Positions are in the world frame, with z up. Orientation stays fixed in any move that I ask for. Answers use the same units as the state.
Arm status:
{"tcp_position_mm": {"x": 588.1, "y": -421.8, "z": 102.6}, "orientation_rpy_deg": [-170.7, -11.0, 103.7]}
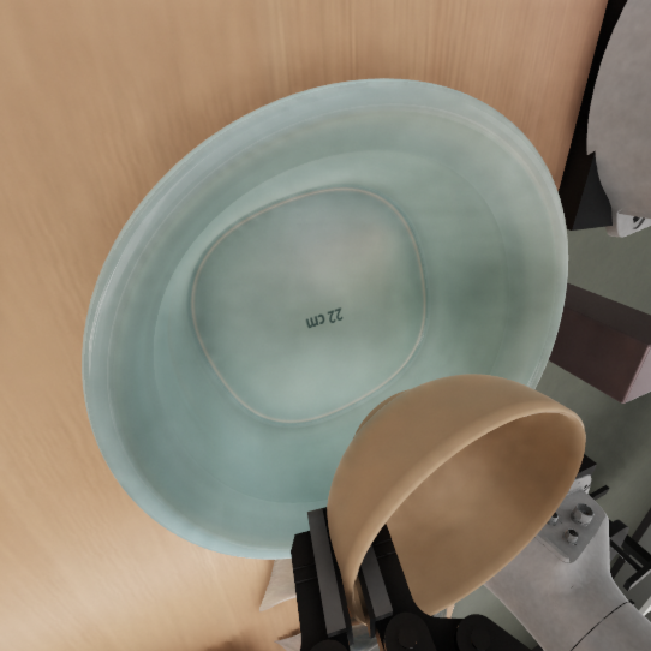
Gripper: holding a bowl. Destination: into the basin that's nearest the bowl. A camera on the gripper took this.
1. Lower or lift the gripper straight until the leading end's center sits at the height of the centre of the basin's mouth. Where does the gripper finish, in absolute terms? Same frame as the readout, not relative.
{"x": 588.1, "y": -421.8, "z": 83.9}
